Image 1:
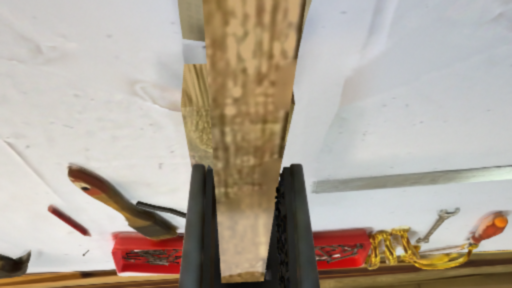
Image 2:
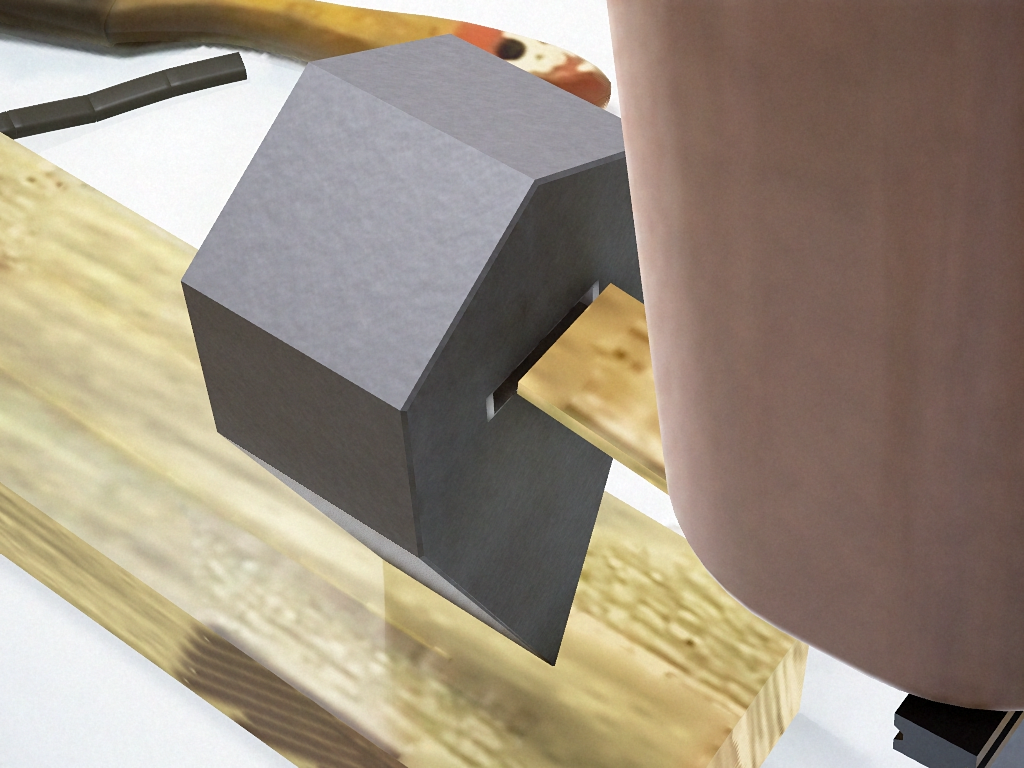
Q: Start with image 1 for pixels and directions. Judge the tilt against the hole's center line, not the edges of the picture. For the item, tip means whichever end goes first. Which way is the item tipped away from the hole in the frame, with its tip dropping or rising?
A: dropping
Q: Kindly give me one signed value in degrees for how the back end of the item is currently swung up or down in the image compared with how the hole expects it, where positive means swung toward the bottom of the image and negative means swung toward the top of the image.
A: -7°
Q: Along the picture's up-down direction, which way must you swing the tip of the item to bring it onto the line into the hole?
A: Upward
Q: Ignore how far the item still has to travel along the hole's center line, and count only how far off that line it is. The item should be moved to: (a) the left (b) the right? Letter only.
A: b
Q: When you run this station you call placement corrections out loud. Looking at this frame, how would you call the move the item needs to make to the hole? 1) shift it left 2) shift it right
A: 2
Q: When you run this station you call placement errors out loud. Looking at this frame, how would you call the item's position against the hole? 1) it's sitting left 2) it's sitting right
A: 1
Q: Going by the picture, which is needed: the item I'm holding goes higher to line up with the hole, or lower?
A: higher
